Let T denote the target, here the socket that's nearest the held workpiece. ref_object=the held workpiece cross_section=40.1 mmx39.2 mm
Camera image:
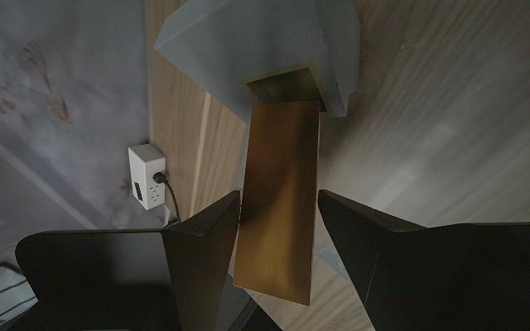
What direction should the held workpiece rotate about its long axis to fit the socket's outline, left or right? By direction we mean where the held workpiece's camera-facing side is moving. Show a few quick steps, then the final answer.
Across its leading end, its midline runs from (262, 117) to (320, 115)
Matched to the socket, that would run from (265, 120) to (318, 111)
So it's rolled about 15° right
Answer: Left
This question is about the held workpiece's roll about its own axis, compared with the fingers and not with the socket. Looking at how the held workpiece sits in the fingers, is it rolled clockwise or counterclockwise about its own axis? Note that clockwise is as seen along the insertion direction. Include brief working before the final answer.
Across its leading end, its midline runs from (262, 117) to (320, 115)
Square in the fingers, that would run from (260, 113) to (318, 119)
So it's rolled about 19° counterclockwise
Answer: Counterclockwise
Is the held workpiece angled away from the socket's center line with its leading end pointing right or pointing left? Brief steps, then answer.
Leading end at (289, 116)
50 mm back along its center line: (283, 189)
If it were straight, that would be at (274, 187)
The difference has a component of 9.9 px right
At about 1.58 px/mm, that's 9.9 / 1.58 = 6.3 mm
Its tail end leans asin(6.3 / 50) = 7° that way, so its leading end points left
Answer: Left
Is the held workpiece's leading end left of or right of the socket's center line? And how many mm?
Right, 3.7 mm
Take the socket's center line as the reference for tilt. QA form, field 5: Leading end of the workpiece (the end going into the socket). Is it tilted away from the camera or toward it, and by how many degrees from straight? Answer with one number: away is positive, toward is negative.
-5°
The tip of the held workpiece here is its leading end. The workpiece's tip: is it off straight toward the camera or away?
Toward, by 5°.
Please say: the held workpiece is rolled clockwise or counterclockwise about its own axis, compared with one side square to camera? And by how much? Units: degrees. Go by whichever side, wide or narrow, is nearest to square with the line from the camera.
Counterclockwise, 11°
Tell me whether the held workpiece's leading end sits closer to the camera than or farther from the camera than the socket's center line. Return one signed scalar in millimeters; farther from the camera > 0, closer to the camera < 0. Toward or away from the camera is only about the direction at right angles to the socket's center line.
8.9
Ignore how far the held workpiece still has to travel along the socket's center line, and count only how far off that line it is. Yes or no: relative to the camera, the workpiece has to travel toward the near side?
Yes
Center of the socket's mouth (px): (288, 98)
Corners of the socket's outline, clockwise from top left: (245, 83), (308, 66), (327, 111), (275, 117)
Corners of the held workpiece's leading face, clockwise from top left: (252, 104), (320, 99), (320, 126), (269, 127)
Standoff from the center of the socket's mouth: 7.7 mm
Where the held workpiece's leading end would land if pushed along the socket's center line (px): (291, 106)
